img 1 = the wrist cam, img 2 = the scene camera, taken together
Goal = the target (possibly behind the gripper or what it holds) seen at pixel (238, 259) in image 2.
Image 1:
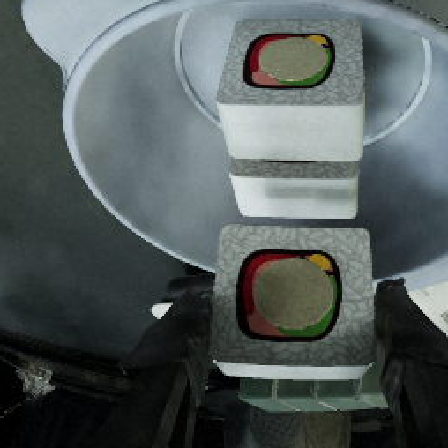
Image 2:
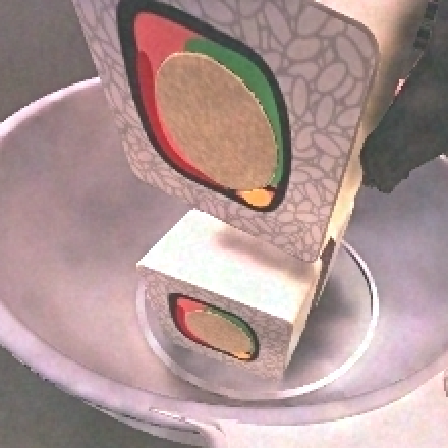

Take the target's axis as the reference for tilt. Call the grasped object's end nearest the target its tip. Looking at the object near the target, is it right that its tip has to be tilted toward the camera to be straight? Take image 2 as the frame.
Yes
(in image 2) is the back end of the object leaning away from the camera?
no
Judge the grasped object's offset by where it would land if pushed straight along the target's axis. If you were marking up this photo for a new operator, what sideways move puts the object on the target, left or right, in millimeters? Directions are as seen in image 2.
Left, 7 mm
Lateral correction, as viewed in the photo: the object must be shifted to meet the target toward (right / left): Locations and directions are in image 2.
Left
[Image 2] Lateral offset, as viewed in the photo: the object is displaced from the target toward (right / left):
Right
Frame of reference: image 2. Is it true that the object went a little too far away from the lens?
Yes
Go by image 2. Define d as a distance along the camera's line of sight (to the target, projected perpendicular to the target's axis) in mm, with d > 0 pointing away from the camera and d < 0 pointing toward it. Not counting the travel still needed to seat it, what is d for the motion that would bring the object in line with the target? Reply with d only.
-14
